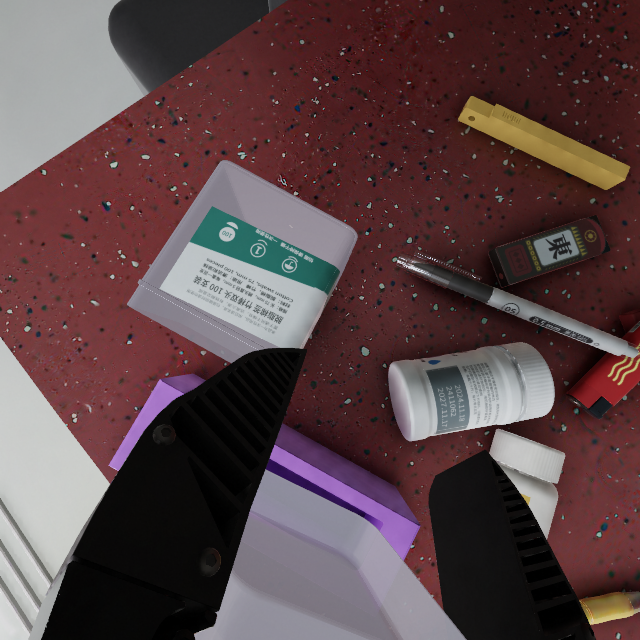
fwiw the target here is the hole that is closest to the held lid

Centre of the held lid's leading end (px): (289, 506)
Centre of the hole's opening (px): (293, 504)
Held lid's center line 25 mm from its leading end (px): (303, 544)
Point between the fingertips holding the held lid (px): (374, 401)
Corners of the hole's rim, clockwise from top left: (231, 436), (383, 522), (358, 573), (203, 485)
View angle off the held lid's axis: 28 degrees
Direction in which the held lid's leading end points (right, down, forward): [-0.27, 0.02, 0.96]
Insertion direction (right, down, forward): [-0.03, 0.10, 0.99]
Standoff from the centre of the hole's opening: 17.4 mm
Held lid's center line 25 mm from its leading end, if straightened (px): (284, 540)
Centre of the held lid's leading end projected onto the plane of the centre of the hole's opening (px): (291, 490)
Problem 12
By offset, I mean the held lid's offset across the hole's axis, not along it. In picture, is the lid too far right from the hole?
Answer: No
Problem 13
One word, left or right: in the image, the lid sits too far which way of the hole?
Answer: left
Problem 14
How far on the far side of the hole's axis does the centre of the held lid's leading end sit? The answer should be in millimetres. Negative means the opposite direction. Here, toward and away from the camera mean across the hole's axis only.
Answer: -5.7
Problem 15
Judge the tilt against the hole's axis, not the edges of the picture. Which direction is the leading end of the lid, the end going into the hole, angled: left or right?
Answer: left
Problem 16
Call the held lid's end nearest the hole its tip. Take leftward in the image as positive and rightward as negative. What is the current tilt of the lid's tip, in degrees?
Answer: 14°
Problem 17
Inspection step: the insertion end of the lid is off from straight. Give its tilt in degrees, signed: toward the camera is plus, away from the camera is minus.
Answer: 2°
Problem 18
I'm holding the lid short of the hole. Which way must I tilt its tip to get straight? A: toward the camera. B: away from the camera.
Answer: B
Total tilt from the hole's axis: 15 degrees
